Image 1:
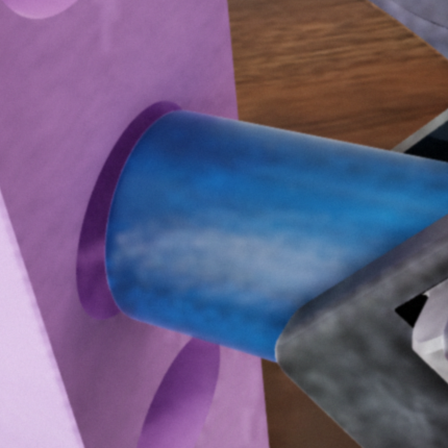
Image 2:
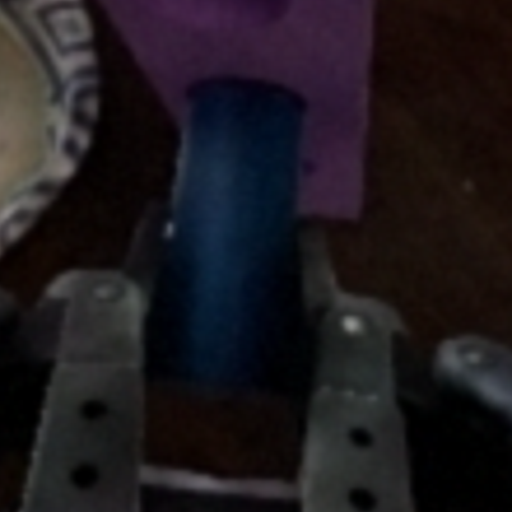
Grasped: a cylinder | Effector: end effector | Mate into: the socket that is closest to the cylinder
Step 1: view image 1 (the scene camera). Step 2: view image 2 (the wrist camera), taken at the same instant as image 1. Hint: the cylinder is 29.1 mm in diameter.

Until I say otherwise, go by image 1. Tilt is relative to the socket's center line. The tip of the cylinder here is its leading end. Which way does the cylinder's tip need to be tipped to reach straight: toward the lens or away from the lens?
Toward the lens, by 4.4°.

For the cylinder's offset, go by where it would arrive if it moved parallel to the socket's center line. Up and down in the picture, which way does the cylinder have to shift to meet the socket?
Down

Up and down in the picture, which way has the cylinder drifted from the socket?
Up

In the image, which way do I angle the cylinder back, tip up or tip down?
Tip up

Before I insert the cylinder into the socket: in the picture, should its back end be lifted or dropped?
Dropped
